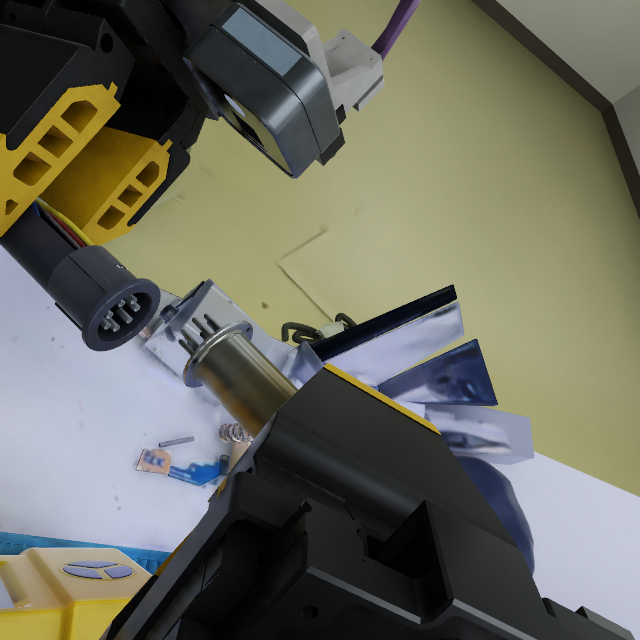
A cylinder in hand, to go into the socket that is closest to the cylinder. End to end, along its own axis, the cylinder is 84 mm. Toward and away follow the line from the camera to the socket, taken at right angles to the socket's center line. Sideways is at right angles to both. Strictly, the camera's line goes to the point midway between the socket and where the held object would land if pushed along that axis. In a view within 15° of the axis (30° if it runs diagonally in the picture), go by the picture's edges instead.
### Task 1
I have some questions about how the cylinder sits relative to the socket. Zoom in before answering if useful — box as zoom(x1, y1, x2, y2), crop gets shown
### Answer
zoom(40, 200, 310, 470)
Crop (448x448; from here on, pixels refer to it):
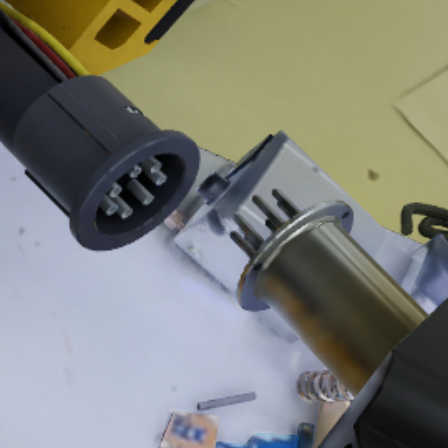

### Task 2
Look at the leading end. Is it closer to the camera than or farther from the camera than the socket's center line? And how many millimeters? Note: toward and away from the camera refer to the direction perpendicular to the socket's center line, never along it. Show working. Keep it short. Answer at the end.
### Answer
Leading end at (255, 212), socket at (141, 195)
Gap along the axis ≈ 18.5 mm
Pushed straight in, it lands at (194, 156)
Its miss has a component of 7.5 px farther from the camera
Scale that way ≈ 2.37 px/mm
Offset = 7.5 / 2.37 = 3.2 mm
So: 3.2 mm farther

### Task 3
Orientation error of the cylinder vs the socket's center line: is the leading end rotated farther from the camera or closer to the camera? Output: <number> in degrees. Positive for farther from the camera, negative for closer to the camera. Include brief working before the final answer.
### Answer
If it were straight, the cylinder would be seen about 67° from end-on
It's seen about 63° from end-on
Its tail end leans 67 - 63 = 4° closer to the camera, so its leading end points farther from the camera
So: +4

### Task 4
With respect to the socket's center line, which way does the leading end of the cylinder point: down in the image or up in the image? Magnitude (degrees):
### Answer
3° up

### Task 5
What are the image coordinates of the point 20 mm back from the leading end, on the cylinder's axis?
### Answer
(318, 279)

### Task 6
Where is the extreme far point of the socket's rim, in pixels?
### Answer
(160, 211)

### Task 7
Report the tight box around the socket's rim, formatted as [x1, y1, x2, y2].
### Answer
[96, 154, 183, 235]

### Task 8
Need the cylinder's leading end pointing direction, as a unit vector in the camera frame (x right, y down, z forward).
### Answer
[-0.69, -0.65, 0.31]
